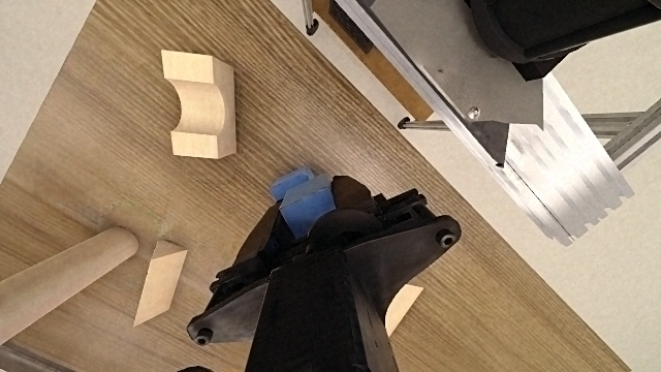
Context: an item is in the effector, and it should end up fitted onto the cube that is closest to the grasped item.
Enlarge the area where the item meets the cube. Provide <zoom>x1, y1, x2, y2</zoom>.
<zoom>220, 80, 400, 260</zoom>
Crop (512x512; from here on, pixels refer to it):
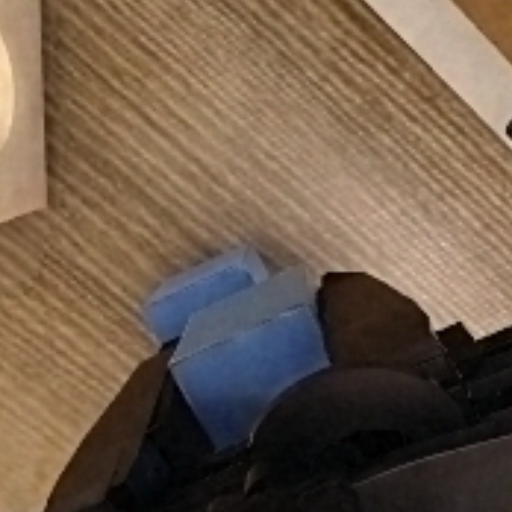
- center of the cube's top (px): x=220, y=337
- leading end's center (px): x=273, y=341
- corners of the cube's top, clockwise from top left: x=137, y=309, x=244, y=259, x=299, y=364, x=197, y=411
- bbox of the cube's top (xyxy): [137, 259, 299, 411]
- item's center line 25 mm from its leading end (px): x=270, y=388
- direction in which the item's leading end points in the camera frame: [-0.04, -0.31, 0.95]
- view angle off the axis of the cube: 20.8°
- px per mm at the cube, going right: 4.0
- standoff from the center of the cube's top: 9.3 mm
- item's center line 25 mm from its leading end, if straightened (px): x=269, y=385
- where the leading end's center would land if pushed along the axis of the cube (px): x=275, y=328
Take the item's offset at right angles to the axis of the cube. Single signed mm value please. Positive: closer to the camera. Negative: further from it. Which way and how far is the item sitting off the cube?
5.4
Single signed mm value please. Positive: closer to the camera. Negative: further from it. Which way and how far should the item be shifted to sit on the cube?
-5.4
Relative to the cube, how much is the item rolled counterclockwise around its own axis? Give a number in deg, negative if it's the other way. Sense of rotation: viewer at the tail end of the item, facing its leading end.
-0.4
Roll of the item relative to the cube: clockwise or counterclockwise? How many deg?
clockwise, 0.4°
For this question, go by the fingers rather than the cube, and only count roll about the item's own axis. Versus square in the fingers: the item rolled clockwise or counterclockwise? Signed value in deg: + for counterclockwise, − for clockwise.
+0.4
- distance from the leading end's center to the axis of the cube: 14.0 mm
